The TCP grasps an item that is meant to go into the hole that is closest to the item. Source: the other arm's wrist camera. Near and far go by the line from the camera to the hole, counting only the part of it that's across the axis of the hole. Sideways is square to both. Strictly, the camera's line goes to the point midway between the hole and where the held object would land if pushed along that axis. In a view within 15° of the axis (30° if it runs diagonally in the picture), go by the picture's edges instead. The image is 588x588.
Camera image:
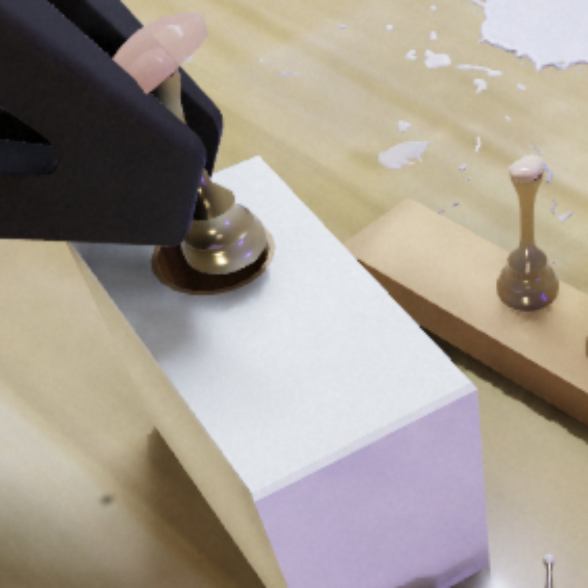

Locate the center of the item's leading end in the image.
(227, 248)
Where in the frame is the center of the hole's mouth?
(213, 253)
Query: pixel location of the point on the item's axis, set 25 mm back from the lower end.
(144, 50)
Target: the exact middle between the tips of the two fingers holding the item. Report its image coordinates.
(207, 183)
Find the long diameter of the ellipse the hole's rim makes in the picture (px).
113 px
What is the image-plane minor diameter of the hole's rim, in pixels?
71 px
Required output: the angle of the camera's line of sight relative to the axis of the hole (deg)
55°
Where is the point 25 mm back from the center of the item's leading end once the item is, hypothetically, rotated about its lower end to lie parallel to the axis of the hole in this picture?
(163, 50)
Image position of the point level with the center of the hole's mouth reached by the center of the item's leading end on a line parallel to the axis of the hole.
(234, 269)
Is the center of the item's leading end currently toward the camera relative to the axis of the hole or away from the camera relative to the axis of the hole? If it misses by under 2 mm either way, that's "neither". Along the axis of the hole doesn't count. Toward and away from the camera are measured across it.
Toward
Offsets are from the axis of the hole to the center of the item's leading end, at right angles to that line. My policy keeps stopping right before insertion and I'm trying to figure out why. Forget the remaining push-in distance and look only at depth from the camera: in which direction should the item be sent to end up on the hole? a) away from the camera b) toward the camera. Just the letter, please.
a
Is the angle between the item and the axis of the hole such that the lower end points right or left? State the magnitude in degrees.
Right, 5°
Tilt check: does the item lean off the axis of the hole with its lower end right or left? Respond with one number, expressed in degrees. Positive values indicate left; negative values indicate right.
-5
